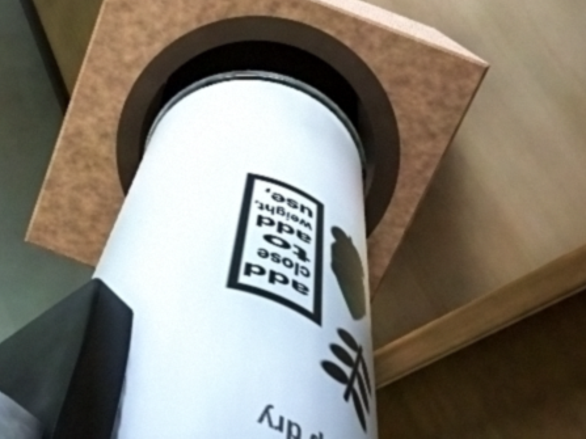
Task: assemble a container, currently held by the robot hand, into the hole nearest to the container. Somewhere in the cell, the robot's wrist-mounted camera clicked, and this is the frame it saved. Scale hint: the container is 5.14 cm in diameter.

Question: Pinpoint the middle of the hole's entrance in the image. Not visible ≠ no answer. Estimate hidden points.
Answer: [254, 157]
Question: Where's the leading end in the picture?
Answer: [252, 170]
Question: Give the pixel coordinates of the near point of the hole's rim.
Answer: [263, 40]
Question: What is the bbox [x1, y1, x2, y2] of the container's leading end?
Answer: [145, 70, 365, 257]
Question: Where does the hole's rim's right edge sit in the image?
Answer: [374, 166]
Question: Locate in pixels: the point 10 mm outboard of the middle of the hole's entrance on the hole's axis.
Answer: [253, 170]
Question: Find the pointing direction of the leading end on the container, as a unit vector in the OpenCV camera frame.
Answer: [0.18, -0.48, 0.86]
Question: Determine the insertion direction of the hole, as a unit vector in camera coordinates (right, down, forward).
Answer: [0.12, -0.26, 0.96]
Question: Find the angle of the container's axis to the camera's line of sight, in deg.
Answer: 33
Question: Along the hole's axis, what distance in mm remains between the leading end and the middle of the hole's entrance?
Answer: 7 mm
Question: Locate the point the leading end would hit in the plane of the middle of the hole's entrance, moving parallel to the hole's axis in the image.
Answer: [253, 160]
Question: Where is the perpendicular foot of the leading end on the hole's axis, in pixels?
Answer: [254, 166]
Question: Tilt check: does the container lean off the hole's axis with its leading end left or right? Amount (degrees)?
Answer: 3° right
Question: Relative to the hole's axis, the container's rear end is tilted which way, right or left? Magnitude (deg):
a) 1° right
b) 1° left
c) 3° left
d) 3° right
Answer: c
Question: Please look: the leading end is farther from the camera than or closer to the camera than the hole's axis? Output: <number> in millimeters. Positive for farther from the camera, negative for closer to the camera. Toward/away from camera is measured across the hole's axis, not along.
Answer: 1
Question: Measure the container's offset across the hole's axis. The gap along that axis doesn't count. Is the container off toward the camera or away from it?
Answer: away
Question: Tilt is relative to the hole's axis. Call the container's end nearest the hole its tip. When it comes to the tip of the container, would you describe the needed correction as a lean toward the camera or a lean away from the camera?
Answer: Away
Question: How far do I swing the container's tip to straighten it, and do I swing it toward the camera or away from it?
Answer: 14°, away from the camera
